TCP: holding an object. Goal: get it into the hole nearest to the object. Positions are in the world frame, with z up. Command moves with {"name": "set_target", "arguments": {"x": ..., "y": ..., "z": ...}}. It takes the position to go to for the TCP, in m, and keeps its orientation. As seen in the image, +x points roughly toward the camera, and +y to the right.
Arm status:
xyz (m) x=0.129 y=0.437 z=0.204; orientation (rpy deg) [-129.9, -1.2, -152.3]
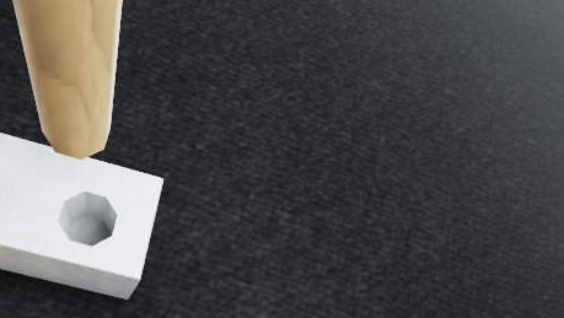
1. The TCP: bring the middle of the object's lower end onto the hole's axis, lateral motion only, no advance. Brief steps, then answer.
Now at x=0.129 y=0.437 z=0.204
Move by x=0.005 y=0.001 z=0.000
x: 0.129 + 0.005 = 0.134
y: 0.437 + 0.001 = 0.438
z: 0.204 + 0.000 = 0.204
=> {"name": "set_target", "arguments": {"x": 0.134, "y": 0.438, "z": 0.204}}
